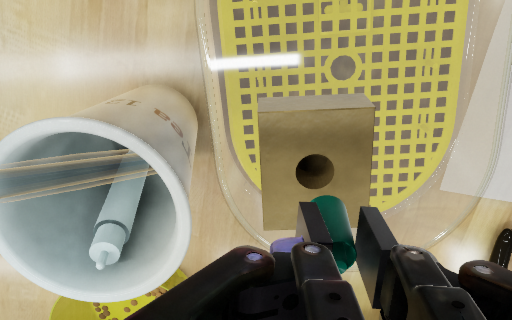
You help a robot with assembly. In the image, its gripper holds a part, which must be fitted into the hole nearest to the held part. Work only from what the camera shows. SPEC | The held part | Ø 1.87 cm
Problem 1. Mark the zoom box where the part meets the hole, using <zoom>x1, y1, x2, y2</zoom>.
<zoom>200, 130, 390, 320</zoom>
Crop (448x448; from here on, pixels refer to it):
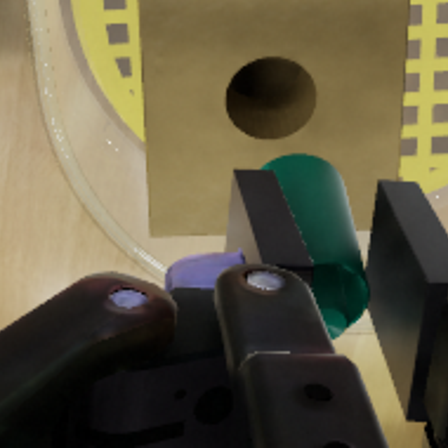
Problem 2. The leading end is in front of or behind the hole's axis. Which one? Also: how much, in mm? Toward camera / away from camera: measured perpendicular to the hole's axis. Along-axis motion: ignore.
behind, 7.3 mm
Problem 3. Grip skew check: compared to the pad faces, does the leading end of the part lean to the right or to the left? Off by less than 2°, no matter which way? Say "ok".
ok
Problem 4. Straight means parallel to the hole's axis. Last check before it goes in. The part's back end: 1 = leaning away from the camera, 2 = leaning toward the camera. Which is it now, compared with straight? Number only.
1
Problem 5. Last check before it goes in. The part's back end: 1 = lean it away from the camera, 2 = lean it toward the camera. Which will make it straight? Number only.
2
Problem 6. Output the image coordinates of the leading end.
(295,195)
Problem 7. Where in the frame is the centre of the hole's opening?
(270,99)
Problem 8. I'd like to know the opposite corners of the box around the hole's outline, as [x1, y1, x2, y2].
[225, 56, 316, 139]
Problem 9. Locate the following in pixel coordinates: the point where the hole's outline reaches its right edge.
(316,88)
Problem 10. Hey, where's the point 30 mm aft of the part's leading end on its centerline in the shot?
(319,299)
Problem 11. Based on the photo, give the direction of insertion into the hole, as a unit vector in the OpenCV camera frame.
[0.02, -0.40, 0.92]
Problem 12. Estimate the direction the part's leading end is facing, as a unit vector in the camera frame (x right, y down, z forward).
[0.02, -0.46, 0.89]
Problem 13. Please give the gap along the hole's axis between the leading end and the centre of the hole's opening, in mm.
28.4 mm
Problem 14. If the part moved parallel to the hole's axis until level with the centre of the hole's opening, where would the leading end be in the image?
(278,128)
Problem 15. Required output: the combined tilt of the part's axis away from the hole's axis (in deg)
3.9°
